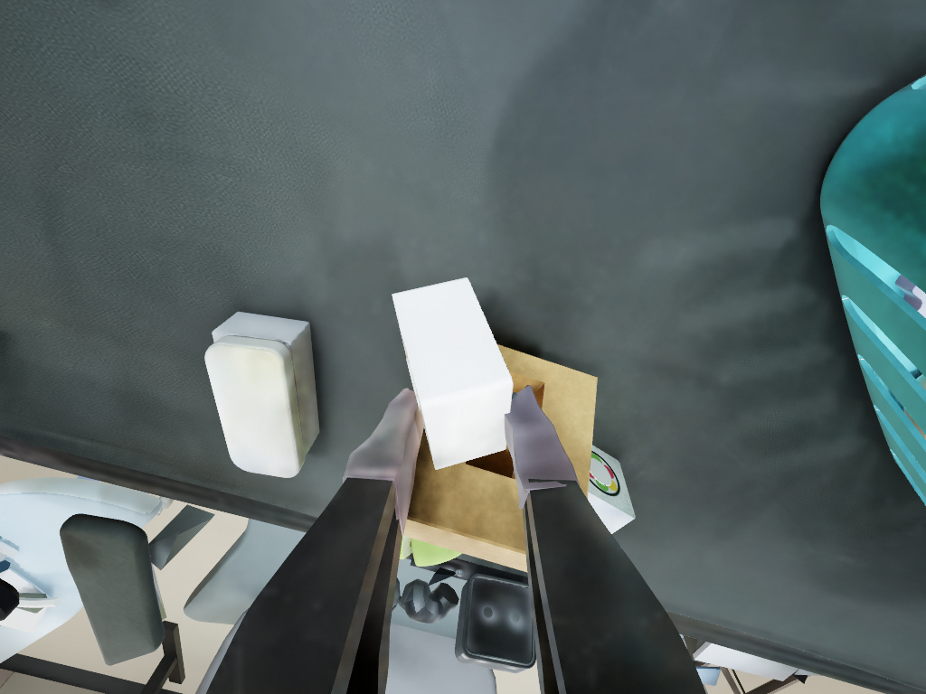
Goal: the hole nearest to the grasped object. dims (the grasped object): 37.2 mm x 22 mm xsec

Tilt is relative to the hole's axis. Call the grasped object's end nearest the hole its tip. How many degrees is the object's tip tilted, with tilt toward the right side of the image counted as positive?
14°
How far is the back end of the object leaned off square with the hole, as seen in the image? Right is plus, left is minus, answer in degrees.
-14°
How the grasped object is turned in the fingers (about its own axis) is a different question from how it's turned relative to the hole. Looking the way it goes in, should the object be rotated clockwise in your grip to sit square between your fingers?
Yes
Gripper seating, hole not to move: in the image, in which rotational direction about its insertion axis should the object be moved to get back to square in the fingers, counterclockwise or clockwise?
Clockwise
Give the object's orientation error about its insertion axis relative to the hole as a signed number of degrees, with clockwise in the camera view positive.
-29°
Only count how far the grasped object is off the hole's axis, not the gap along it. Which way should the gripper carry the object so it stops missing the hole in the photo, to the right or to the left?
It should carry it to the right.
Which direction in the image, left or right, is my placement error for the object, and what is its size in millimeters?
Left, 21.0 mm
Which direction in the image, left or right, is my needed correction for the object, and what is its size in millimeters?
Right, 21.0 mm
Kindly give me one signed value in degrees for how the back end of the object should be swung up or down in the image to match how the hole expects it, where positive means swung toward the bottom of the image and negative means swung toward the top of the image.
+9°
